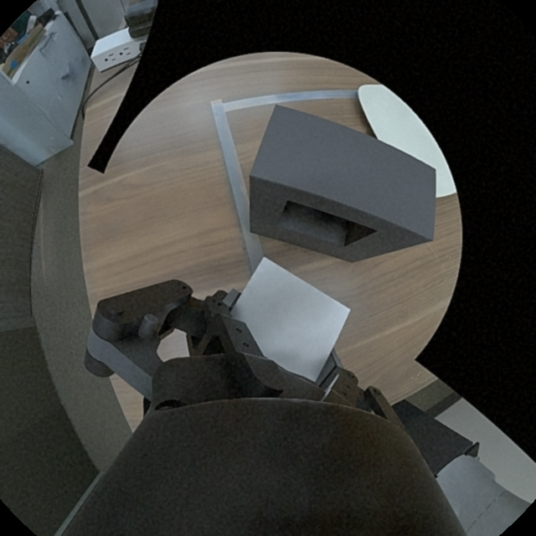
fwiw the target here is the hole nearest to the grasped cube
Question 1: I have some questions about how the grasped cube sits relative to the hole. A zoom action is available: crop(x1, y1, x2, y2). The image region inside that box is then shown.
crop(190, 170, 440, 420)
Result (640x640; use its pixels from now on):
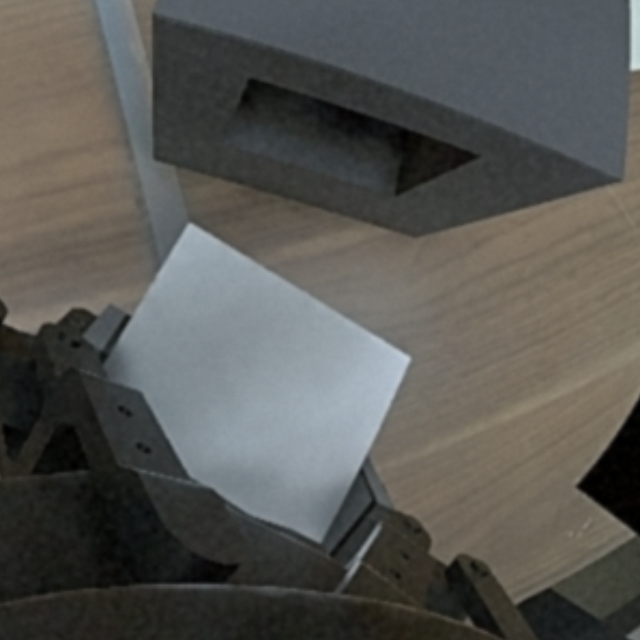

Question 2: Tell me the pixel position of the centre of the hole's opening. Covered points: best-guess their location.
[336, 147]

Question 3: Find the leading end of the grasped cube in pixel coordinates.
[267, 312]

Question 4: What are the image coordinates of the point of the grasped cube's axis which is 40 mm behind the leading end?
[200, 434]

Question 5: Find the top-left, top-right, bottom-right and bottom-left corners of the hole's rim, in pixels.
[249, 77], [482, 156], [394, 196], [221, 143]

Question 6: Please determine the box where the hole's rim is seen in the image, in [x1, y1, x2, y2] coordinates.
[221, 77, 482, 196]

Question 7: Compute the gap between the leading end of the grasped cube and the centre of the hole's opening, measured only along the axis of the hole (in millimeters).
54.1 mm

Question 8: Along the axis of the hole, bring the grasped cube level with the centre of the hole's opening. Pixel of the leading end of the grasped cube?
[311, 138]

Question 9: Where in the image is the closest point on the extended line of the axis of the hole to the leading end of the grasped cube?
[293, 319]

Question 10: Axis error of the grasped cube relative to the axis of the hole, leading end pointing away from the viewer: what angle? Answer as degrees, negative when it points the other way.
14

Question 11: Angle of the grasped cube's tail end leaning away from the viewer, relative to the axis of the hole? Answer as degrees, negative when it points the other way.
-14

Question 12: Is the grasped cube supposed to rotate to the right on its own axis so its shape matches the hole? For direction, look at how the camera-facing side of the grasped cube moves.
no

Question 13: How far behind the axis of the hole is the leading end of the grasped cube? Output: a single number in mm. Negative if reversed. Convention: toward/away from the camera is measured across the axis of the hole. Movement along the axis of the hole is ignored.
-2.4

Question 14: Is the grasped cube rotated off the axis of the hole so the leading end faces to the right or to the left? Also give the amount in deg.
right, 12°

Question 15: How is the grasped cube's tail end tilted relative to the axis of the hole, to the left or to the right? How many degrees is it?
left, 12°

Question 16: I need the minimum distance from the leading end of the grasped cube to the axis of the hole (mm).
8.3 mm
